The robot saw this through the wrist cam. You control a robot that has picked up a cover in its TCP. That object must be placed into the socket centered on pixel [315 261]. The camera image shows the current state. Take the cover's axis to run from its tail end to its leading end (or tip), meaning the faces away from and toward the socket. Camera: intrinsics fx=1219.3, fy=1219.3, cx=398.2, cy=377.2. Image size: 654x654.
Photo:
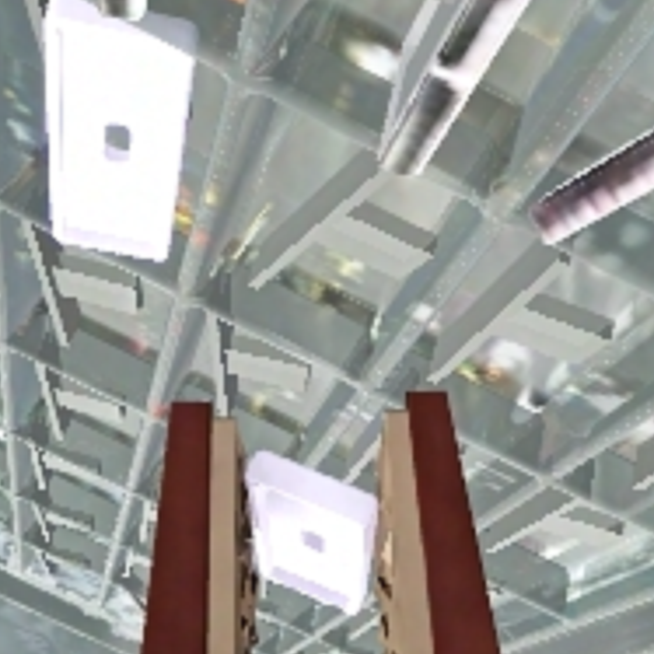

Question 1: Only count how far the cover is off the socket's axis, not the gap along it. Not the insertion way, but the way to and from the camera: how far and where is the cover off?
17.8 mm too far from the camera

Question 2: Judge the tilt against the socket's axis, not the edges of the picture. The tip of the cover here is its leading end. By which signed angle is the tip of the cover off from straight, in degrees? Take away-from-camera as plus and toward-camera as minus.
-2°

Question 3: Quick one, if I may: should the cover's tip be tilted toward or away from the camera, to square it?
Away

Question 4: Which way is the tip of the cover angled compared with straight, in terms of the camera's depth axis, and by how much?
Toward the camera, 2°

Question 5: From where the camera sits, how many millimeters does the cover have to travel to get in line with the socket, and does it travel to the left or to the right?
11.6 mm, to the left

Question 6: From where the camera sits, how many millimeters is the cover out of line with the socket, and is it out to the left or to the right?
11.6 mm, to the right
